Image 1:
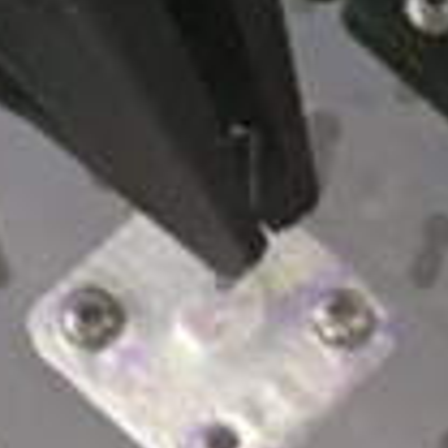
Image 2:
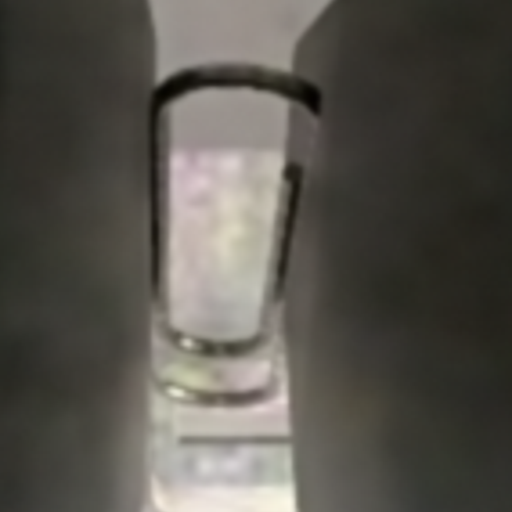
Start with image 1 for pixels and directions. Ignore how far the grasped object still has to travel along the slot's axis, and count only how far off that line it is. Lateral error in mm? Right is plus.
3 mm
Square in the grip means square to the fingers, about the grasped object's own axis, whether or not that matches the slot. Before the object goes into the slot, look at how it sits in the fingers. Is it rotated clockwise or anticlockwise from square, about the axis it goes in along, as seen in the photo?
It's rotated clockwise from square.
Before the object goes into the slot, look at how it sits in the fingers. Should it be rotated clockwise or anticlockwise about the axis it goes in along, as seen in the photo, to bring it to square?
It should be rotated anticlockwise.
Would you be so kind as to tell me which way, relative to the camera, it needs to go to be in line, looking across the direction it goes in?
Toward the camera
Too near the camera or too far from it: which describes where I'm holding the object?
Too far from it.
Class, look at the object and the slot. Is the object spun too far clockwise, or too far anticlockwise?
clockwise
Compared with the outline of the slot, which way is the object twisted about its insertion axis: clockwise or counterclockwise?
It's twisted clockwise.
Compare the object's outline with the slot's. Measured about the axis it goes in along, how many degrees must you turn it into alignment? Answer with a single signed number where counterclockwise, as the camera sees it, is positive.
+5.9 degrees
